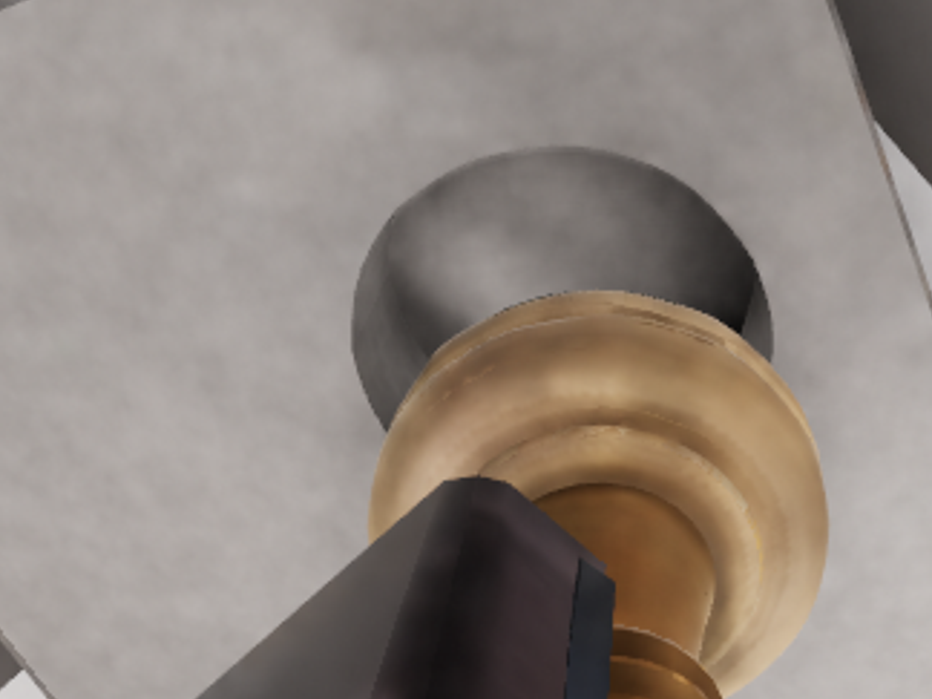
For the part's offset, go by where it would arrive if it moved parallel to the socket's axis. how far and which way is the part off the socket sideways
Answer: 3.4 mm right

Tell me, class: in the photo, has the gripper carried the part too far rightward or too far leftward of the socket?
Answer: It has carried it too far rightward.

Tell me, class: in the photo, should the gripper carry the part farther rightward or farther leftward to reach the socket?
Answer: It should carry it farther leftward.

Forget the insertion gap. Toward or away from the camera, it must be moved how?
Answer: Toward the camera

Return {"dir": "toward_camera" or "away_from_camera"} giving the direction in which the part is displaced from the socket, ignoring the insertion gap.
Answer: {"dir": "away_from_camera"}
